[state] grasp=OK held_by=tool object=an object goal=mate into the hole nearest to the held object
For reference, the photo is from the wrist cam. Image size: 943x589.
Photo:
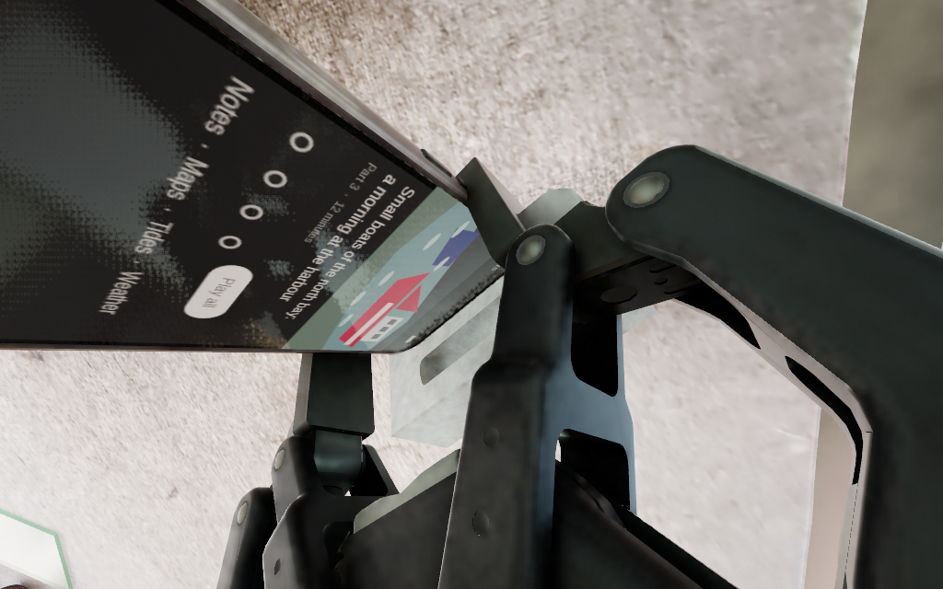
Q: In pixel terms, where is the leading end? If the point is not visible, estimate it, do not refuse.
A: (462, 298)
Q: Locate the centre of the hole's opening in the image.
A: (477, 328)
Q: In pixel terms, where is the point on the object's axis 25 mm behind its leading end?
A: (422, 287)
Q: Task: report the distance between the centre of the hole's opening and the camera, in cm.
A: 14.5 cm
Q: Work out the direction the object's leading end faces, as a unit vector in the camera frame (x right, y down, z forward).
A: [0.53, 0.16, 0.83]
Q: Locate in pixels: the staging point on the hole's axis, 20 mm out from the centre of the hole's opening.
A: (444, 310)
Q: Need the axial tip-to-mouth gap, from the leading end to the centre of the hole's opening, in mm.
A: 16.8
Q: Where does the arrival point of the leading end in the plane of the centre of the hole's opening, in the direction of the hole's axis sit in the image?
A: (488, 314)
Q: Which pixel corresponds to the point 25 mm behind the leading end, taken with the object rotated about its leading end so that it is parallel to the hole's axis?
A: (415, 268)
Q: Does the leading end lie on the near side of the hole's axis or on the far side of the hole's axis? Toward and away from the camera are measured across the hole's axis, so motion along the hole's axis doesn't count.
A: near side
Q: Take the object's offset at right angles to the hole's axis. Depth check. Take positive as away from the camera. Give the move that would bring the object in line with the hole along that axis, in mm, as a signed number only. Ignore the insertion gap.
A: +1.8
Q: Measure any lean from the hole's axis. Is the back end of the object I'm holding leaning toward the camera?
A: Yes.
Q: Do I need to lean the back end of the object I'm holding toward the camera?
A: No.
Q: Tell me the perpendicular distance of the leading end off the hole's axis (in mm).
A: 8.0
